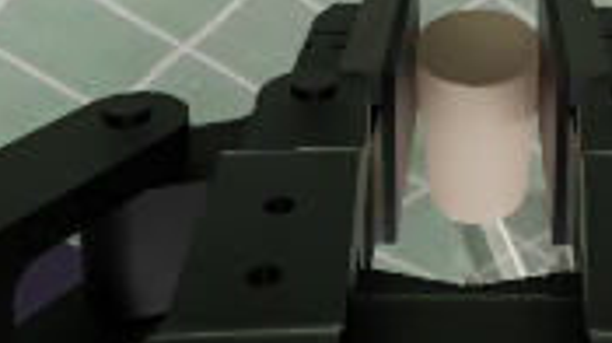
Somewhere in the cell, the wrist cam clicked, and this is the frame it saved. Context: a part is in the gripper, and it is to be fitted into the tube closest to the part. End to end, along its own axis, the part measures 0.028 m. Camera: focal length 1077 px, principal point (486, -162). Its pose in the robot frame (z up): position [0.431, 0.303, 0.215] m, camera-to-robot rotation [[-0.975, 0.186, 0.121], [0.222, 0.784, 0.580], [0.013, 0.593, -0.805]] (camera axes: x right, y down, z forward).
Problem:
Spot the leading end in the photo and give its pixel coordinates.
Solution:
(477, 189)

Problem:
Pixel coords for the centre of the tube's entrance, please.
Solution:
(508, 231)

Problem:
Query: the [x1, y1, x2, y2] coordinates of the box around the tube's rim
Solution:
[457, 186, 559, 279]

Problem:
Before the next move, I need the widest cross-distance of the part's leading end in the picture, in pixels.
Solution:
99 px

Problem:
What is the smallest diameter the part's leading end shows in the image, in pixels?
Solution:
71 px

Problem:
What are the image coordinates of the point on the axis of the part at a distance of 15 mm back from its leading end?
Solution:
(477, 113)

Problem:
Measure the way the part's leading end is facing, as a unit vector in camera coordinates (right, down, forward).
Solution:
[-0.01, 0.90, 0.43]

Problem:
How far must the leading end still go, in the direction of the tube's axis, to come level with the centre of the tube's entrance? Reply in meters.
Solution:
0.013 m

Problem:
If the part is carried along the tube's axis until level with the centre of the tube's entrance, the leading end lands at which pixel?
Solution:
(495, 236)

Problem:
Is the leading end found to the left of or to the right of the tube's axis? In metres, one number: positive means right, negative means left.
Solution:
-0.002

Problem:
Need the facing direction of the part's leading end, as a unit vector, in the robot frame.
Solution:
[0.23, 0.96, 0.19]

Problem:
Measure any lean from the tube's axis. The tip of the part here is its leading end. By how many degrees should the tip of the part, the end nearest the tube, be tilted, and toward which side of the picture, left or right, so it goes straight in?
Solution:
16° to the right

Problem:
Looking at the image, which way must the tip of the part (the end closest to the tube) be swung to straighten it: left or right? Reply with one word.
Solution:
right

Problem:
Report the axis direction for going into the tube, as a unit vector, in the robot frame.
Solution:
[0.00, 1.00, -0.01]

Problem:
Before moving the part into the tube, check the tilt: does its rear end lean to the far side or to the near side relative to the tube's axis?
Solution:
Far side

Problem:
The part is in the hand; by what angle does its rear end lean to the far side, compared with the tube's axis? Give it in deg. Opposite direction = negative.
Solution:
7
